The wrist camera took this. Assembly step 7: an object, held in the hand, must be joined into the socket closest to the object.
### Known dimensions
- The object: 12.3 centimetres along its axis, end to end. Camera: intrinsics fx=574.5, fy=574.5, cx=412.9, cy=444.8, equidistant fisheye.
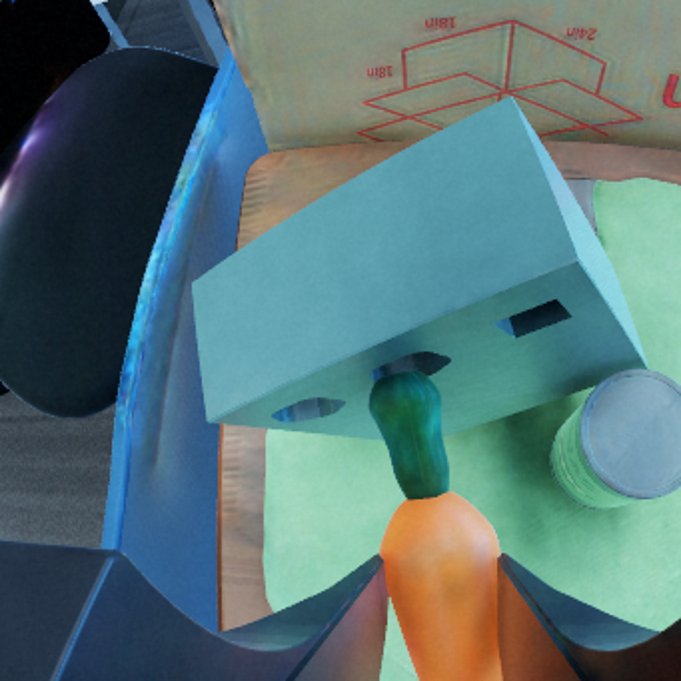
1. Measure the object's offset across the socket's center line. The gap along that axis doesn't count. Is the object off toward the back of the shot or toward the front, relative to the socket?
Toward the front
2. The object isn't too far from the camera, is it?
No, it isn't.
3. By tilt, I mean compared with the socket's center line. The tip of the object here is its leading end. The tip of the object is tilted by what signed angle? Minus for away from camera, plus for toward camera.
+12°
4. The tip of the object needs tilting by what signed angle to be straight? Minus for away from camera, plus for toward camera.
-12°
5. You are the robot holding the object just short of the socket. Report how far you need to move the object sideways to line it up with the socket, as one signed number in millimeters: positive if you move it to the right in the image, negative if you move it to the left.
+3 mm
